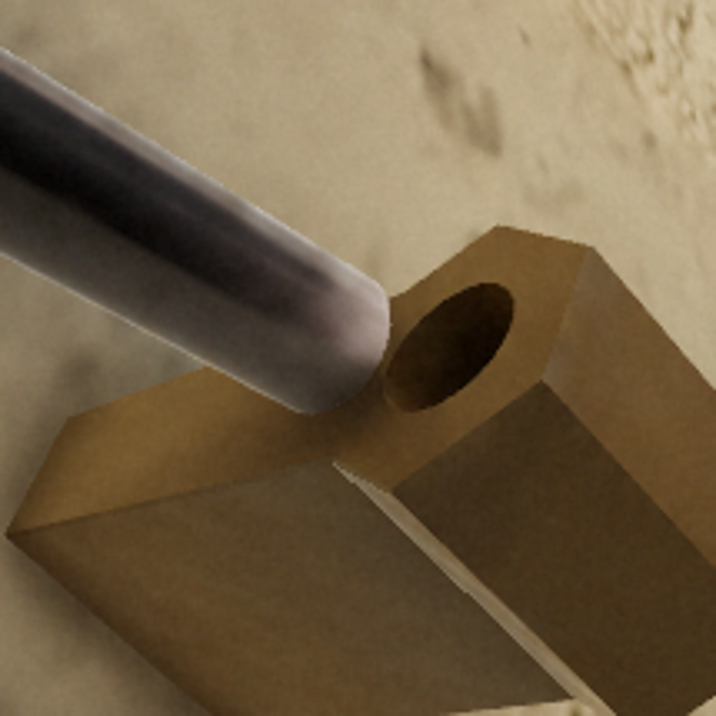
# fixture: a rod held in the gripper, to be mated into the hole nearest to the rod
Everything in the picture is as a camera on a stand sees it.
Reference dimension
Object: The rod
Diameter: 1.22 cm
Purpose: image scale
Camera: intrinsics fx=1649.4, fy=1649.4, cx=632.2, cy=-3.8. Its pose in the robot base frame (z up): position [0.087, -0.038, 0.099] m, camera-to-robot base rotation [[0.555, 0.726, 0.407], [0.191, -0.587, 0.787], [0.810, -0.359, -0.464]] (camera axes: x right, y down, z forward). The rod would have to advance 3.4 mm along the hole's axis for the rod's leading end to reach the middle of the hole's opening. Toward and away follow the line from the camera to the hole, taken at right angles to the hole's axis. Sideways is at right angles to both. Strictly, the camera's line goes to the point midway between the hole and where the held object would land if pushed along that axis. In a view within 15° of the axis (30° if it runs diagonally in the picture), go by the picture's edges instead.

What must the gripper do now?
Swing the rod's back end 11° right and 12° farther from the camera, pivoting on its leading end. Move the rod 0.64 cm right and 0.65 cm closer to the camera. Then slide it straight in.
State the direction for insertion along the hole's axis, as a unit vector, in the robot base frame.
[1.00, 0.00, 0.00]
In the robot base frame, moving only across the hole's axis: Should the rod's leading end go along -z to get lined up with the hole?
no
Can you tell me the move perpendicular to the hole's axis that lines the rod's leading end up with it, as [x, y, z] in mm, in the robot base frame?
[0.0, 0.0, 9.1]
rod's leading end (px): (341, 348)
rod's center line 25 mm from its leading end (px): (111, 215)
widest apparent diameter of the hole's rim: 166 px
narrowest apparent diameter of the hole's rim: 79 px
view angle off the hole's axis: 61°
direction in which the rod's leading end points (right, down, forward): [0.58, 0.53, 0.62]
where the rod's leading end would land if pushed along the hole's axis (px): (366, 374)
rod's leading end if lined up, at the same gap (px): (423, 319)
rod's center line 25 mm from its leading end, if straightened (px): (140, 143)
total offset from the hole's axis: 0.91 cm
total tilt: 17°
